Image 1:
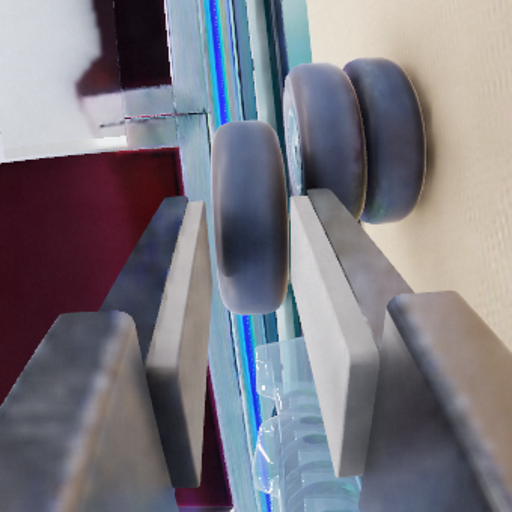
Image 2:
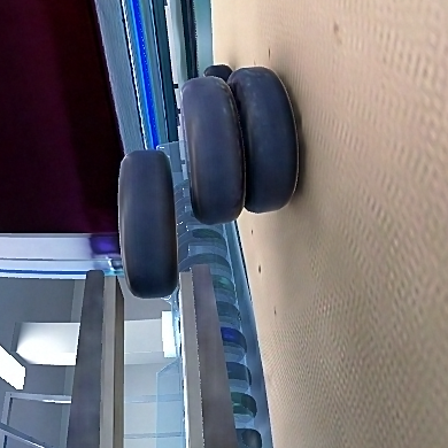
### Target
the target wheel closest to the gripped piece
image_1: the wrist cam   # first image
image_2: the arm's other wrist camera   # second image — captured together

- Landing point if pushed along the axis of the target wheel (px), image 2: [193, 220]
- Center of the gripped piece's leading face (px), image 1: [281, 216]

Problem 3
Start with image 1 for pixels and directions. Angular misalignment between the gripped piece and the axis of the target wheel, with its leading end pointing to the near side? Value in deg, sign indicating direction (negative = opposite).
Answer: 0
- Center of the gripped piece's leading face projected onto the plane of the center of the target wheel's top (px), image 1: [304, 213]
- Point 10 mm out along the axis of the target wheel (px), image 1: [252, 153]

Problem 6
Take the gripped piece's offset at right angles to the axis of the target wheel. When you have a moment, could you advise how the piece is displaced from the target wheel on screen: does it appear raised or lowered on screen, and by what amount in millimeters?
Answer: Lowered, 16 mm

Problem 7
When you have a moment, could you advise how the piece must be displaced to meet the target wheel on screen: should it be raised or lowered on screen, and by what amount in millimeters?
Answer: Raised, 16 mm
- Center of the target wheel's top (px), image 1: [292, 149]

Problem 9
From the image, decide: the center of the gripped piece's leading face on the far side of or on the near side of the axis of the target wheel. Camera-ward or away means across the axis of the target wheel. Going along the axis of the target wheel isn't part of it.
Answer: Near side
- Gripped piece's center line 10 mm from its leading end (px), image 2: [140, 224]
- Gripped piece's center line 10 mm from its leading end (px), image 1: [237, 218]
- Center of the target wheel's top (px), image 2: [185, 153]
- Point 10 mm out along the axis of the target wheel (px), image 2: [152, 156]

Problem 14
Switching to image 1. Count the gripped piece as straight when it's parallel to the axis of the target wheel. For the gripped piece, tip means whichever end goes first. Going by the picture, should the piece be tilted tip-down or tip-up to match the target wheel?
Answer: tip-up
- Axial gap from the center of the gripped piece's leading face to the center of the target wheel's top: 5 mm
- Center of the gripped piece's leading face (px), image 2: [174, 222]
